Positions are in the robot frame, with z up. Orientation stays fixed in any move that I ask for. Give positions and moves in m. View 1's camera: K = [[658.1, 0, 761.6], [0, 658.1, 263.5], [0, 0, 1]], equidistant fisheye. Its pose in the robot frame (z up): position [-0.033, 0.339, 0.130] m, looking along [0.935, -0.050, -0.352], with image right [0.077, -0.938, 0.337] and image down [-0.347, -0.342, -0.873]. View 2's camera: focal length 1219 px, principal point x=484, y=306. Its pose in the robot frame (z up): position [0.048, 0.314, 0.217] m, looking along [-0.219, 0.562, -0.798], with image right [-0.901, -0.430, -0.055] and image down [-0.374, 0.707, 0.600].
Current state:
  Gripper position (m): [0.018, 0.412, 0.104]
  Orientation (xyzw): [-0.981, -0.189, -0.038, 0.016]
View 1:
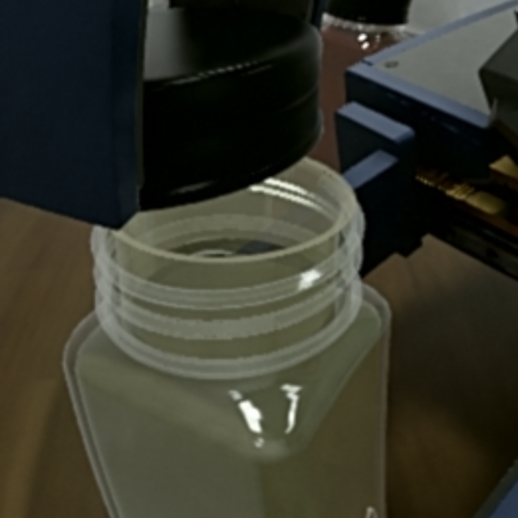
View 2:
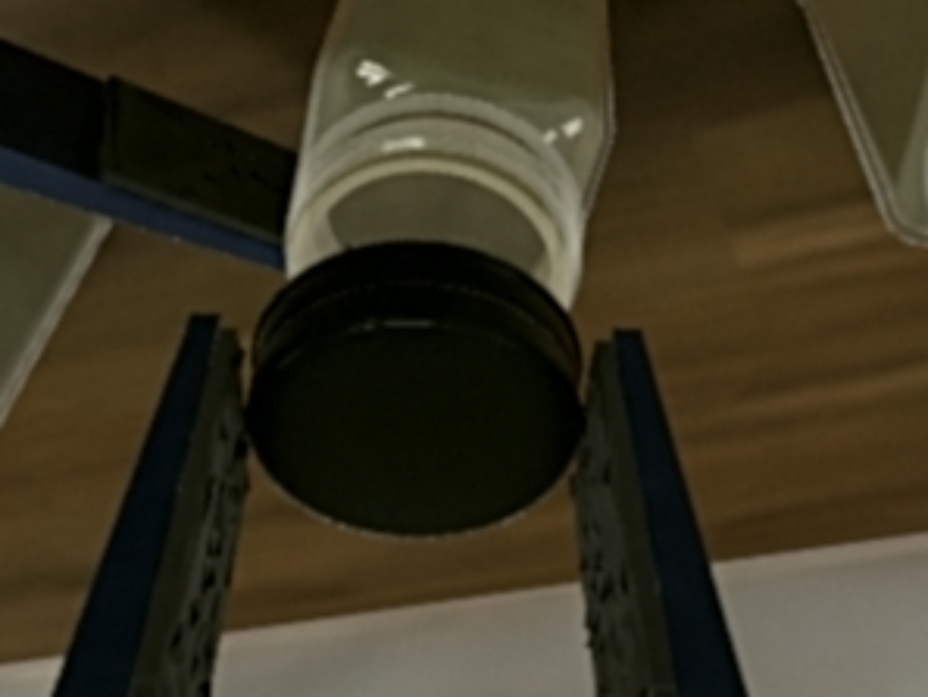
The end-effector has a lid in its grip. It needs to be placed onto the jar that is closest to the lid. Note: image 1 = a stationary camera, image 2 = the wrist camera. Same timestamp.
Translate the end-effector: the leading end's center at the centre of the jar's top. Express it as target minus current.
[0.003, -0.009, -0.005]
